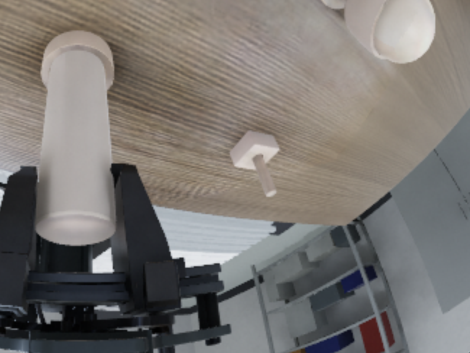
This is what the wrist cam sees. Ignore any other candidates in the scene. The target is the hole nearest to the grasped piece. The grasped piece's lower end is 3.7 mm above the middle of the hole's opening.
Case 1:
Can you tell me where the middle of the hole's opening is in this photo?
(77, 75)

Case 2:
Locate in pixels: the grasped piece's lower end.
(77, 71)

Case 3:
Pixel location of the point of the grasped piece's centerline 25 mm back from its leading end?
(76, 105)

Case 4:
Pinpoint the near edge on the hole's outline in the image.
(78, 51)

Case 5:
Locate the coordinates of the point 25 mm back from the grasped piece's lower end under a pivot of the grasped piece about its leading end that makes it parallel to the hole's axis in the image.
(76, 103)

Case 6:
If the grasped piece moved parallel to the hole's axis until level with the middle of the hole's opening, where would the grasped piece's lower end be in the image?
(77, 67)

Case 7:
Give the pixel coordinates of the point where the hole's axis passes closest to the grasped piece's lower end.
(77, 79)

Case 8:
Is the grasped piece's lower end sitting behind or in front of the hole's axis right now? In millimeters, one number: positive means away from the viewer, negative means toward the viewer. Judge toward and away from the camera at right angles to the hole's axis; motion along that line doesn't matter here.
-5.6

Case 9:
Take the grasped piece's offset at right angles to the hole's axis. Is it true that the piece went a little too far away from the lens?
No

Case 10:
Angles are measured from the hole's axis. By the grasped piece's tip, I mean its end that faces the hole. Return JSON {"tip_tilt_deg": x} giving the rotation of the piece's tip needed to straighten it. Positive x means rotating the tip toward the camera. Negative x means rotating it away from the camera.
{"tip_tilt_deg": -2}

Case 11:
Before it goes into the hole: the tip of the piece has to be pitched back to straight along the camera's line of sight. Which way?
Away from the lens
